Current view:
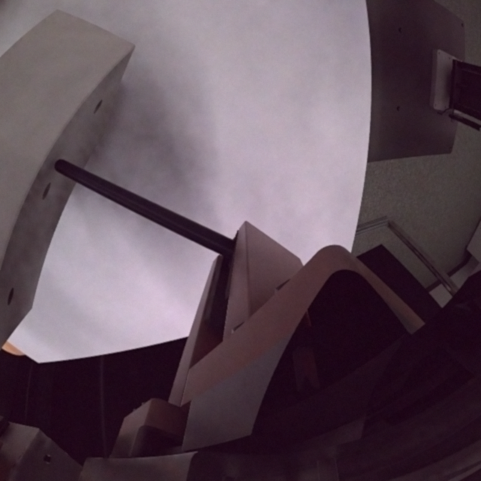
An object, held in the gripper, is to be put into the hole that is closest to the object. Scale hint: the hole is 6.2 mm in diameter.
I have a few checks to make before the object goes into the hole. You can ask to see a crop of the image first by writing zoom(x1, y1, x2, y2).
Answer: zoom(10, 120, 120, 230)
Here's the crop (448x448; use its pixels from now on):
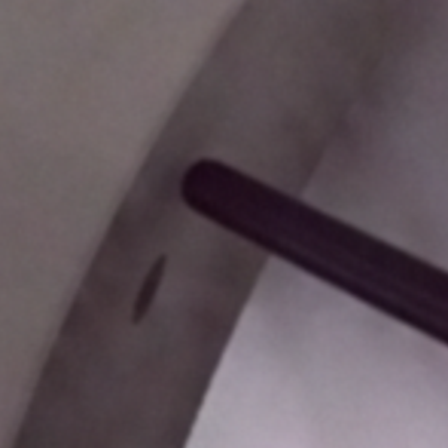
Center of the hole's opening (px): (149, 289)
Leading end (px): (185, 175)
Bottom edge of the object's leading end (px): (173, 199)
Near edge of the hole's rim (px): (140, 287)
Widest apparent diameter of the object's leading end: 55 px
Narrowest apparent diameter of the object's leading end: 17 px
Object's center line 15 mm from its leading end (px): (345, 256)
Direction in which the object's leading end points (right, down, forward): [-0.79, -0.40, -0.47]

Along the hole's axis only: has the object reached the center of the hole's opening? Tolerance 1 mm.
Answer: Yes
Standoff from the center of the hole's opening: 0.3 mm
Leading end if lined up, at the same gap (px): (152, 290)
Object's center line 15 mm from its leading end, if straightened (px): (347, 256)
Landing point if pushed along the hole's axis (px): (182, 173)

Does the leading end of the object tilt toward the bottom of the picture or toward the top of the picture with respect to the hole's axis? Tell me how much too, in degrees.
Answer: Up, 0.6°

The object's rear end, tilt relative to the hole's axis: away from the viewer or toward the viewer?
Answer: Toward

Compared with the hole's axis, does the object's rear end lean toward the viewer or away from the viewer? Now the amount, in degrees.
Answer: Toward, 5.6°

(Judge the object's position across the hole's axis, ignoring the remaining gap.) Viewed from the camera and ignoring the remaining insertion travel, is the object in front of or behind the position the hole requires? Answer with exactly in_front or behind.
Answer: in_front

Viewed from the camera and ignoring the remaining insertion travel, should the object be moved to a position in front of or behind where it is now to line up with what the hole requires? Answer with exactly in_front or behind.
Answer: behind
